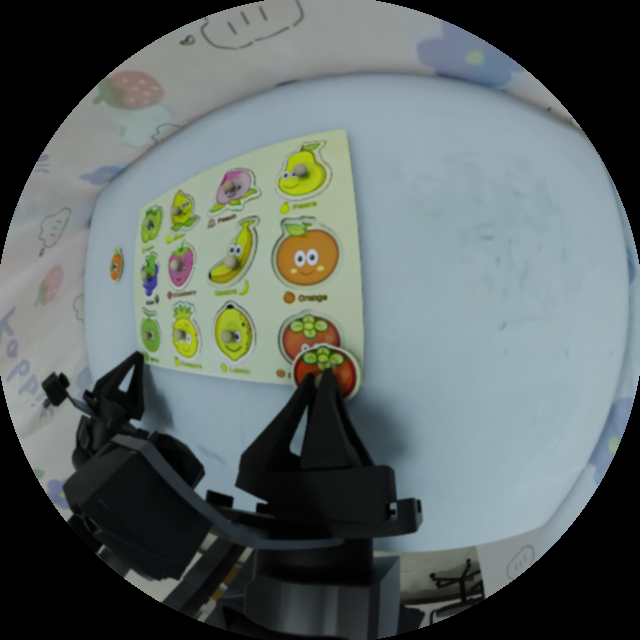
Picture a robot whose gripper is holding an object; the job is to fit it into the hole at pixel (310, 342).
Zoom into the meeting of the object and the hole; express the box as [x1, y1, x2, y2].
[210, 250, 420, 460]
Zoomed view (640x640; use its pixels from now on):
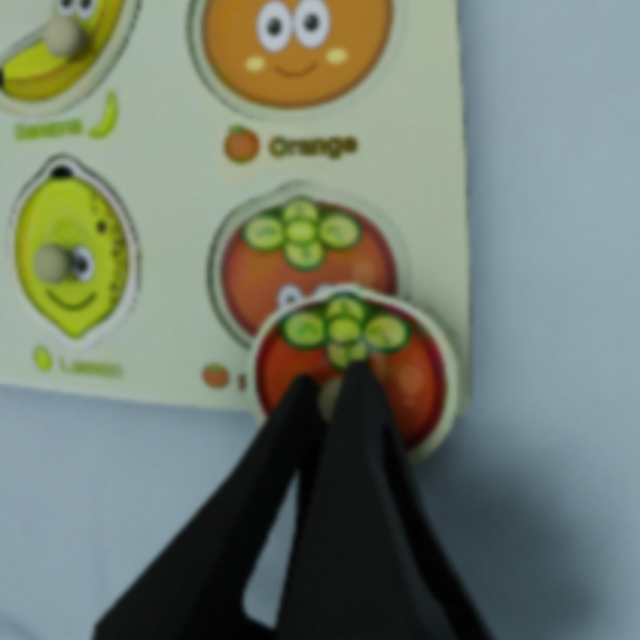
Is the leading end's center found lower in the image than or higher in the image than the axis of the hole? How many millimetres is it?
23 mm lower
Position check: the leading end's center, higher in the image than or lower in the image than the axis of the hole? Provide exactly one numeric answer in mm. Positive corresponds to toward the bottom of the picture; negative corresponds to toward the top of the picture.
23
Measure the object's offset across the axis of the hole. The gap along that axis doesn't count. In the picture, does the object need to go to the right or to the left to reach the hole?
It needs to go to the left.
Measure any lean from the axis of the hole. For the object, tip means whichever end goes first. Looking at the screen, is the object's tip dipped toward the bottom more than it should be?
Yes
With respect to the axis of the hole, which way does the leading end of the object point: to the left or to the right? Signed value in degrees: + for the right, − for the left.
4
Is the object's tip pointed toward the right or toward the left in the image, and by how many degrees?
Toward the right, 4°
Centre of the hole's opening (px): (305, 280)
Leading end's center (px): (351, 381)
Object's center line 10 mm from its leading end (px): (338, 389)
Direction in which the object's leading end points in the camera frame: [0.33, 0.03, 0.94]
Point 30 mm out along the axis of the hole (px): (263, 305)
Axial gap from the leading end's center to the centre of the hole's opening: 8 mm
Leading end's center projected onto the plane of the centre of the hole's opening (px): (358, 371)
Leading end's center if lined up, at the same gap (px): (295, 286)
